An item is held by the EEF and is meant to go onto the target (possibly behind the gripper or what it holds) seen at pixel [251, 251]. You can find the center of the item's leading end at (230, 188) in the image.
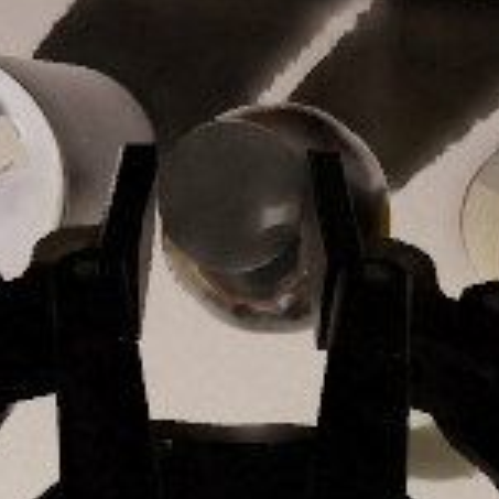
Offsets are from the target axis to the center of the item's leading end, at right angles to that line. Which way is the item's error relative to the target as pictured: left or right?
Left

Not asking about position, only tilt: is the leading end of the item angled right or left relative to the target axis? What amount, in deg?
left, 9°

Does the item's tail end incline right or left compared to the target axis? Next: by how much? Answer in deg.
right, 9°

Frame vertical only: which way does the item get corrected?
Toward the bottom

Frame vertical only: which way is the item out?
Toward the top

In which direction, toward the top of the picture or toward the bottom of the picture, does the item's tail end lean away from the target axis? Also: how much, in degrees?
0°

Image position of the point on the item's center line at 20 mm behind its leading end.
(233, 198)

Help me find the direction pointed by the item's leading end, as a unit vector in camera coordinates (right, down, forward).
[-0.03, 0.02, 1.00]

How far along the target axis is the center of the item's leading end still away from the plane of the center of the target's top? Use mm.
Unclear from nearly end-on: about 0 to 17 mm. A look from the side would help.

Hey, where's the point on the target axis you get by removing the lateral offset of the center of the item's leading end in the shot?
(248, 255)

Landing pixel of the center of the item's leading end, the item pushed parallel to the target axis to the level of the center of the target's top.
(233, 186)
